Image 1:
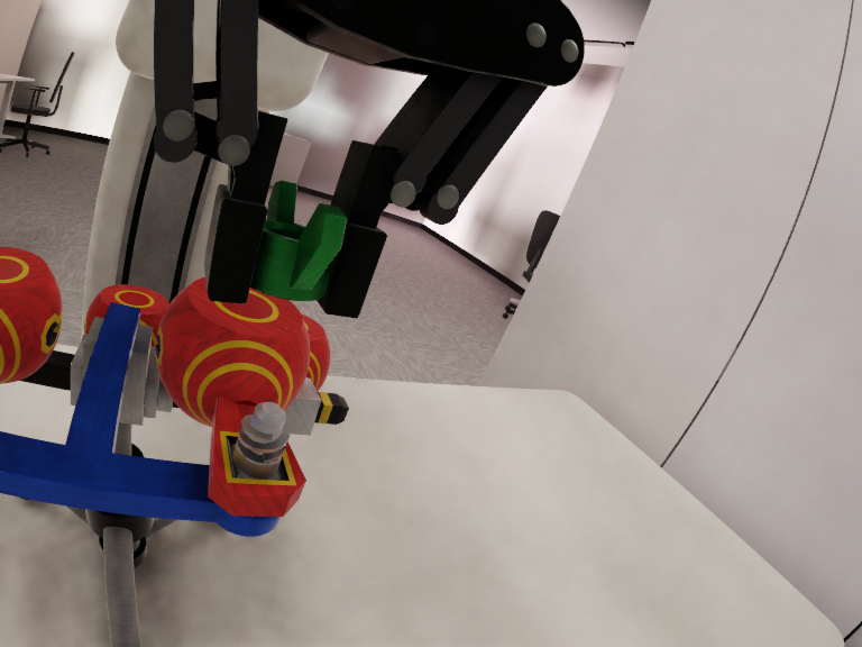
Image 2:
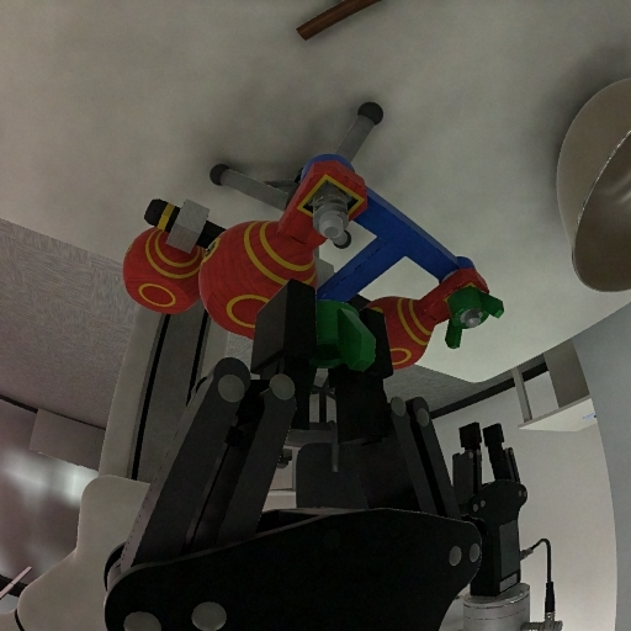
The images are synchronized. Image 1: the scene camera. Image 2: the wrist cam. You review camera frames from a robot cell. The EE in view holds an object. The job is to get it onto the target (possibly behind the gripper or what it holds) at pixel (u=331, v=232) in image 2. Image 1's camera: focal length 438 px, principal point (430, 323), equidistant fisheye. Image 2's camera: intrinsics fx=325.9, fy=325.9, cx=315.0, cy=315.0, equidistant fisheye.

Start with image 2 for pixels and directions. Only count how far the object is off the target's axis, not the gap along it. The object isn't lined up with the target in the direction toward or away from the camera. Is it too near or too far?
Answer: Too far

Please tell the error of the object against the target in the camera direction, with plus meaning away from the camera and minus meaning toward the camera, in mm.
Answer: +7.5 mm

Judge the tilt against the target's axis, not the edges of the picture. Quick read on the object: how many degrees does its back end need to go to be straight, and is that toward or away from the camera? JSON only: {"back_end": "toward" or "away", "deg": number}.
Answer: {"back_end": "toward", "deg": 4.0}

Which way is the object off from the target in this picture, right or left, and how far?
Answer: Left, 2.6 mm
